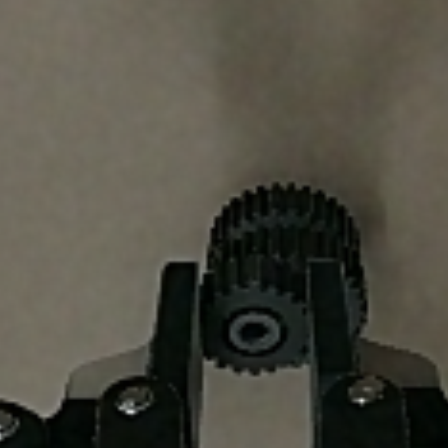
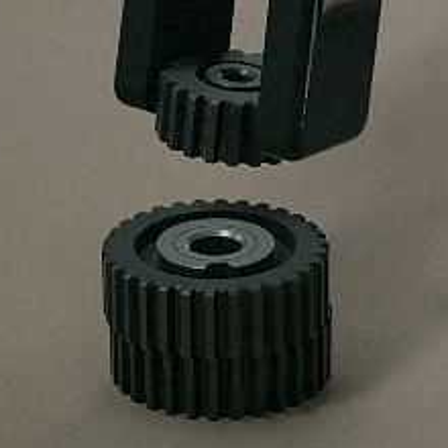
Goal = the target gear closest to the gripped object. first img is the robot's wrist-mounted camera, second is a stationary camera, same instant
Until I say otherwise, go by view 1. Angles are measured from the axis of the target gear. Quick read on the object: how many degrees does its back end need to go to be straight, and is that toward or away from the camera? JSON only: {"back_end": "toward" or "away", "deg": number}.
{"back_end": "away", "deg": 4}
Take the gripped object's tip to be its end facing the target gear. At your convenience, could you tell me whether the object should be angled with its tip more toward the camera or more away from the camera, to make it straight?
Toward
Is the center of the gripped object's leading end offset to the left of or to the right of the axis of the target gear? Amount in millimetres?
7 mm left
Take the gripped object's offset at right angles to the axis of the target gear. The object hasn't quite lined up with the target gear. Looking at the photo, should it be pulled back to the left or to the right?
It should be pulled back to the right.
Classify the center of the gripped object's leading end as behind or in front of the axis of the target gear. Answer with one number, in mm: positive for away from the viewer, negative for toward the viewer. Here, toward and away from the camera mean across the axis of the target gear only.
-13
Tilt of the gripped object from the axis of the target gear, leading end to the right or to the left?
Left
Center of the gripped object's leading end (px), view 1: (252, 300)
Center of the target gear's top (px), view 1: (286, 315)
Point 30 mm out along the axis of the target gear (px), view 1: (284, 424)
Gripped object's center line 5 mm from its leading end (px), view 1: (253, 316)
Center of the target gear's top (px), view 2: (215, 242)
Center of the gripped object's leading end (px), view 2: (231, 137)
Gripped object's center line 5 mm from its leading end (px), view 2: (234, 105)
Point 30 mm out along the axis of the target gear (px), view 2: (213, 46)
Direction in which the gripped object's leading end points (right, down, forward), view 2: [-0.10, 0.88, 0.46]
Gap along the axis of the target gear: 10 mm
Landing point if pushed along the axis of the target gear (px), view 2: (232, 201)
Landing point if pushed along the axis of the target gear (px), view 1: (254, 266)
